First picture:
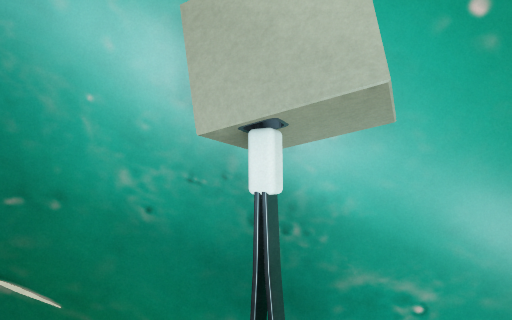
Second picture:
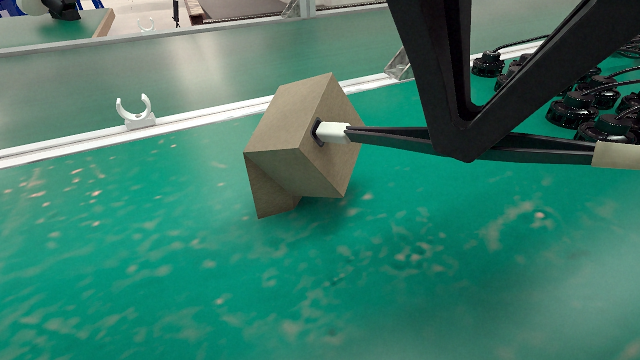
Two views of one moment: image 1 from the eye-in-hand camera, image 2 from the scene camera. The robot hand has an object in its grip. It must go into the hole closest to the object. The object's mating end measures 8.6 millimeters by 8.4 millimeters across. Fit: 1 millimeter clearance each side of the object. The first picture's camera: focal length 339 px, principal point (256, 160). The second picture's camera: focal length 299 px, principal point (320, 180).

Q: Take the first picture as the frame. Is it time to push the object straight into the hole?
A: Not yet. Swing the object's tail end 8.5° right and 5.4° towards the camera, pivoting on its leading end. Turn it 2.1° clockwise, as seen from its tail end. Then slide it straight in.

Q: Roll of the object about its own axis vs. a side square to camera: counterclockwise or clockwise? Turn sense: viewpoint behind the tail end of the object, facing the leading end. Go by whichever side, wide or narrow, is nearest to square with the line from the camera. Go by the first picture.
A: Counterclockwise

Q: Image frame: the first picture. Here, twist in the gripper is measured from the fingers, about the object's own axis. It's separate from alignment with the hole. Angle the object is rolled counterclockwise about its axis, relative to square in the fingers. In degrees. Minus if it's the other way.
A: 24.9
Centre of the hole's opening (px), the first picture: (263, 126)
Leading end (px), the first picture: (265, 129)
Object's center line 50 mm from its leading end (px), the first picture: (267, 303)
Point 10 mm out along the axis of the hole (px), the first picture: (269, 159)
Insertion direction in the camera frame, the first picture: [-0.15, -0.97, 0.17]
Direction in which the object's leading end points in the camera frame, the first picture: [-0.01, -1.00, 0.07]
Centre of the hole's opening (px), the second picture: (319, 132)
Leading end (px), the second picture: (321, 131)
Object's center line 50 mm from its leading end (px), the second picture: (409, 139)
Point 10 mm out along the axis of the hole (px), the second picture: (335, 130)
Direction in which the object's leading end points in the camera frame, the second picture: [-0.74, -0.17, 0.65]
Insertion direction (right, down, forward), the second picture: [-0.79, 0.00, 0.61]
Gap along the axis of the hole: 0.9 mm
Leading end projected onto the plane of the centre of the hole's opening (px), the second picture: (319, 131)
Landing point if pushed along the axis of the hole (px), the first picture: (264, 126)

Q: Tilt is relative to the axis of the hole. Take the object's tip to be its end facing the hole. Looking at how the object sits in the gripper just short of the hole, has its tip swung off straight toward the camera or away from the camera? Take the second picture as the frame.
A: Its tip has swung 5.4° away from the camera.

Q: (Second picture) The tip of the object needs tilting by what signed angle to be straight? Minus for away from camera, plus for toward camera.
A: +5.4°

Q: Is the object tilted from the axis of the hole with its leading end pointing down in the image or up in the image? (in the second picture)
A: Up

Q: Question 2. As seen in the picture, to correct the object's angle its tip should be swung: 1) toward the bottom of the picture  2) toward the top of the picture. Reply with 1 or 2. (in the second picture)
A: 1
